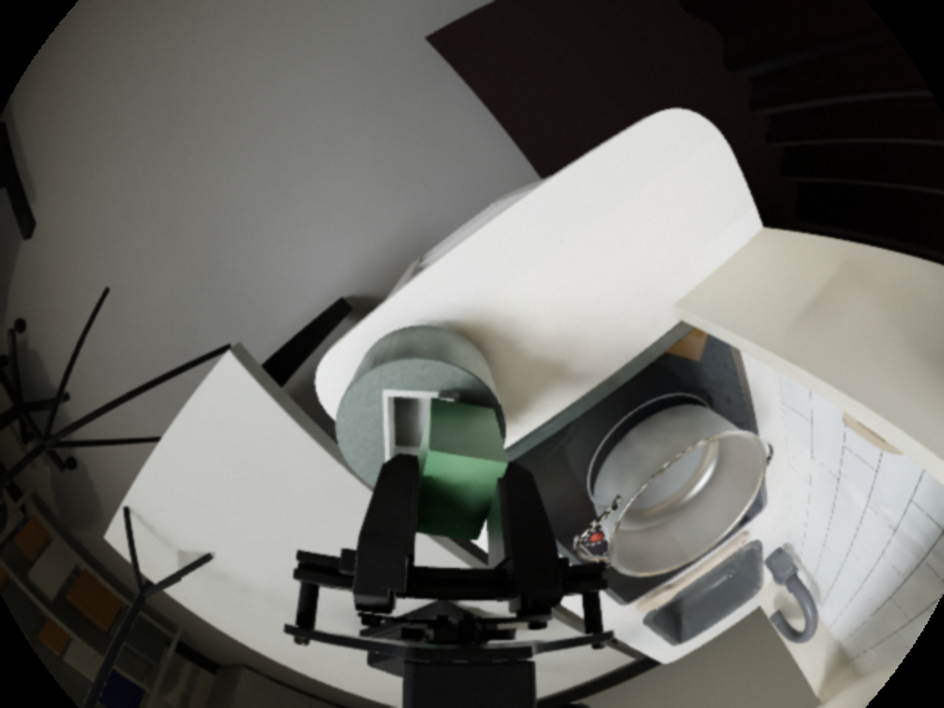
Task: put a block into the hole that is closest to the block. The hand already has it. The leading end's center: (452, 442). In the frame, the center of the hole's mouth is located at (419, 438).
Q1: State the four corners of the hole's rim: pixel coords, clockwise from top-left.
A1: (387, 396), (453, 399), (449, 474), (390, 472)
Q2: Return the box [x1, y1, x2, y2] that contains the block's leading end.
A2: [414, 397, 493, 480]
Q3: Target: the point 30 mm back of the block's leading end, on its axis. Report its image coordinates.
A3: (454, 488)
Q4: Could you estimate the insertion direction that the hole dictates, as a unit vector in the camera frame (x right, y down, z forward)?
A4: [-0.08, -0.35, 0.93]
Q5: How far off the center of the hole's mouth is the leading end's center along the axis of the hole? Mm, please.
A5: 4 mm
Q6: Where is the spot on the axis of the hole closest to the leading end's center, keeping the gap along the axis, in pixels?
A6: (419, 444)
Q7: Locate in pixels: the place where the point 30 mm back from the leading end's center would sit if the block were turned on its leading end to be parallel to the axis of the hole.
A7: (455, 489)
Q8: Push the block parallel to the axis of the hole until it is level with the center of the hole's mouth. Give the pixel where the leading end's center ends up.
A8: (451, 436)
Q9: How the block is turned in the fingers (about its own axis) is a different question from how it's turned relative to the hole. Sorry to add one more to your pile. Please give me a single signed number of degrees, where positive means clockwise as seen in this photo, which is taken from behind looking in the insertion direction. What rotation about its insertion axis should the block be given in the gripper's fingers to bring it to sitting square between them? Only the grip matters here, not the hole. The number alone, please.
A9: -7
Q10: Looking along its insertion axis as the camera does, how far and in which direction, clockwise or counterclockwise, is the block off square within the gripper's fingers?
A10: It's 7° clockwise off square in the fingers.
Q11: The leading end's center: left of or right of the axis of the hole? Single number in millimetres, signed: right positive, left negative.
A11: 14
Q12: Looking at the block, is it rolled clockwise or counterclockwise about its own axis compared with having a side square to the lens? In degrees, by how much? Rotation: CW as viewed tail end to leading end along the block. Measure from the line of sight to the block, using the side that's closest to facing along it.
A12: clockwise, 15°
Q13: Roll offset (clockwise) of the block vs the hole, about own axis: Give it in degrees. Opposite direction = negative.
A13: 10
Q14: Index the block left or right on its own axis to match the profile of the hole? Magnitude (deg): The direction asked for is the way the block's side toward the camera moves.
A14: left, 10°
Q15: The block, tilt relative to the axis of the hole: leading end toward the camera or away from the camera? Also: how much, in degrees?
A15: 0°
